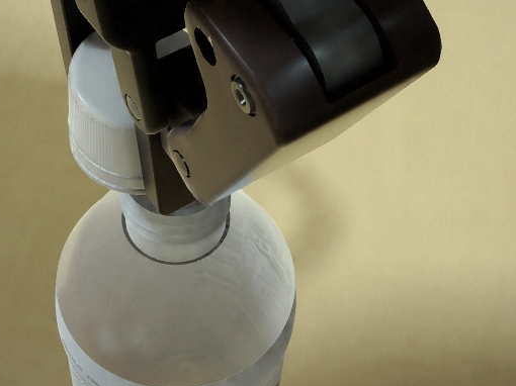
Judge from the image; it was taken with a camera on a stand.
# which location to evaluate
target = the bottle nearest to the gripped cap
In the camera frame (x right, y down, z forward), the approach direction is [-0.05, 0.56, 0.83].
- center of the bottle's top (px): [175, 171]
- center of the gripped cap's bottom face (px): [142, 134]
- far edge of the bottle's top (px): [174, 127]
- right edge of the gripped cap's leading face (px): [215, 132]
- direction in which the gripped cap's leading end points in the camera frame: [-0.06, 0.55, 0.83]
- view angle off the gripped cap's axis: 35°
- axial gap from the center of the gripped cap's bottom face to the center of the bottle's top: 15 mm
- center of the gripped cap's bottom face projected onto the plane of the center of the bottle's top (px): [144, 171]
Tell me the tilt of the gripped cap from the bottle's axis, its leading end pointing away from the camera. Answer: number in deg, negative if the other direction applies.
0
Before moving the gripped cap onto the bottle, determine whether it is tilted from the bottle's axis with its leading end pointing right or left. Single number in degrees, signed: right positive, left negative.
0
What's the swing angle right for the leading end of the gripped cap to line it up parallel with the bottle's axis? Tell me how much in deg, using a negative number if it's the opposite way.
0
